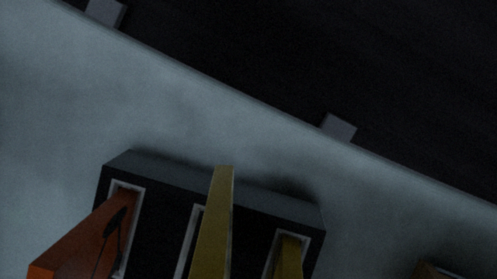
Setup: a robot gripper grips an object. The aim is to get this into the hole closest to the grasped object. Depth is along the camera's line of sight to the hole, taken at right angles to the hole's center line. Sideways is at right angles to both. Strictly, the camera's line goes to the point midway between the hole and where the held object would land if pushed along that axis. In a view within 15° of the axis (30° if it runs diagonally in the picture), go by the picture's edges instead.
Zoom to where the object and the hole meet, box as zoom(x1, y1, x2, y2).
zoom(110, 20, 360, 270)
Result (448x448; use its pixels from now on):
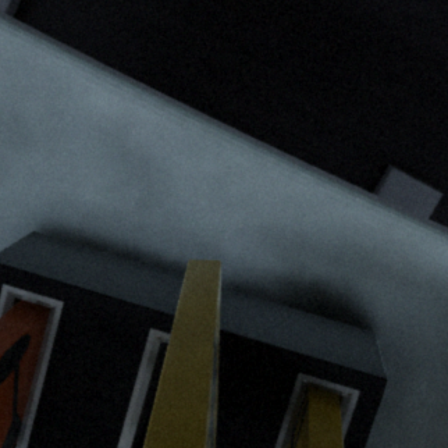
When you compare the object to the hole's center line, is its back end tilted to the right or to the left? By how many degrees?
5° right
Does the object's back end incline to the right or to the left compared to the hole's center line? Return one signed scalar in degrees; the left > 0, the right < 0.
-5
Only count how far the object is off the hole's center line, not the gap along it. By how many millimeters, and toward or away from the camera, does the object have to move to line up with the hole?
23.7 mm away from the camera.
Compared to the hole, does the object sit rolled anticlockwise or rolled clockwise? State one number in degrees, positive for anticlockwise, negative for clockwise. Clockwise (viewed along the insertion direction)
14
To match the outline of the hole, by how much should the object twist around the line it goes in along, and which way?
Clockwise, 14°.
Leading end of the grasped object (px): (203, 335)
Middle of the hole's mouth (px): (156, 421)
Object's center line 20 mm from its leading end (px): (198, 371)
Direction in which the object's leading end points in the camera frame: [-0.01, -0.20, 0.98]
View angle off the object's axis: 20°
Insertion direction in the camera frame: [0.07, -0.18, 0.98]
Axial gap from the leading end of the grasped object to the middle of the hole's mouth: 0.0020 m
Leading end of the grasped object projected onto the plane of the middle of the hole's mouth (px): (204, 332)
